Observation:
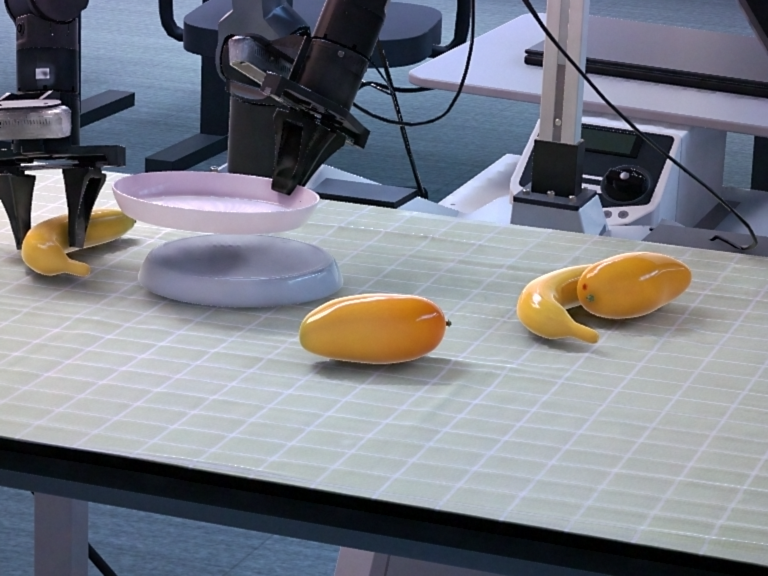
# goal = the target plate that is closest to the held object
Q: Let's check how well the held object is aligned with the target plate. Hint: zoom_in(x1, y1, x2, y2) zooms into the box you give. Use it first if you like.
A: zoom_in(0, 0, 450, 450)
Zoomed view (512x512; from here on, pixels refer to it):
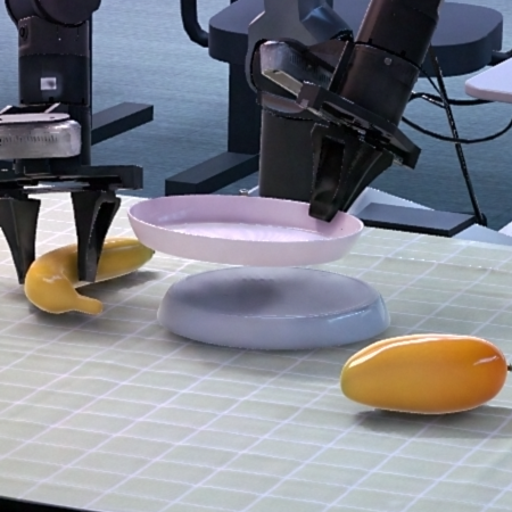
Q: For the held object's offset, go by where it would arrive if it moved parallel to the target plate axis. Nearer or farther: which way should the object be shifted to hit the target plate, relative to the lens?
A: Farther
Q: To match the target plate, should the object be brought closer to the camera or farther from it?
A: Farther
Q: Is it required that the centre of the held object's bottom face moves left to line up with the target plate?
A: no
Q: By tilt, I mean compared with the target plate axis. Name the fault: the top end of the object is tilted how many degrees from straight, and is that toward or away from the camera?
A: 3 degrees away from the camera
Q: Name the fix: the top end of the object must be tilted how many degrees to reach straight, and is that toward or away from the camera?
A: 3 degrees toward the camera
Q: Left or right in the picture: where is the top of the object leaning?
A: Right
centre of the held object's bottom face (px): (244, 245)
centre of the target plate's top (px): (274, 290)
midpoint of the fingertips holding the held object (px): (321, 220)
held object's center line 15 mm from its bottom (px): (245, 226)
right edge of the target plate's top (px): (379, 292)
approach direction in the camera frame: [-0.03, 0.96, 0.27]
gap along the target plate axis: 40 mm
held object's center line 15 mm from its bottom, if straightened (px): (244, 226)
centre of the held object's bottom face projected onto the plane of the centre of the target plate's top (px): (243, 295)
